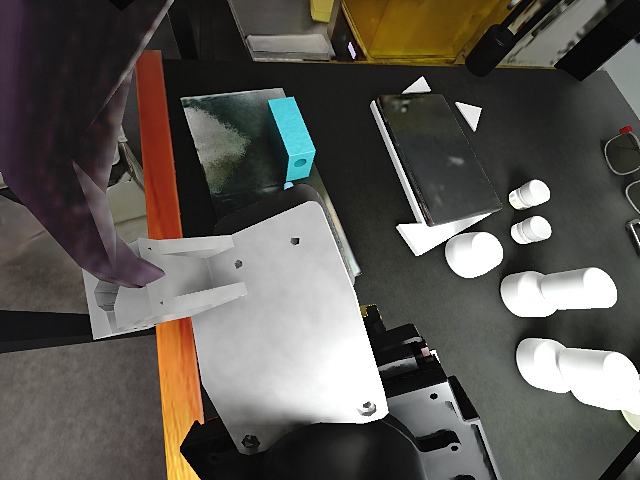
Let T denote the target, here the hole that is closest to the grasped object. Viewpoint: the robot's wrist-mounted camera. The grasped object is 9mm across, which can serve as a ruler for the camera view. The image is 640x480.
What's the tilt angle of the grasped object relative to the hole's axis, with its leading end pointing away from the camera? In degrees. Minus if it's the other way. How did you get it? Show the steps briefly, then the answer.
If it were straight, the grasped object would be seen about 64° from end-on
It's seen about 65° from end-on
Its tail end leans 65 - 64 = 1° away from the camera, so its leading end points towards the camera
So: -1
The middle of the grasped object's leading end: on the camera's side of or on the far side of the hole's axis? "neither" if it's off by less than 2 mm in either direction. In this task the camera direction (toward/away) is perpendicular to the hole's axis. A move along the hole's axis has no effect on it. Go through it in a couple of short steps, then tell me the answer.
Leading end at [287, 184], hole at [300, 162]
Gap along the axis ≈ 9.2 mm
Pushed straight in, it lands at [284, 174]
Its miss has a component of 5.1 px away from the camera
Scale that way ≈ 0.64 px/mm
Offset = 5.1 / 0.64 = 8.0 mm
So: far side
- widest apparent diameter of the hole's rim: 14 px
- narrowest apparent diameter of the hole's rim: 7 px
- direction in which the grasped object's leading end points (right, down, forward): [-0.35, -0.92, 0.19]
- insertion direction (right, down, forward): [-0.35, -0.91, 0.21]
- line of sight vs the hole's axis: 60°
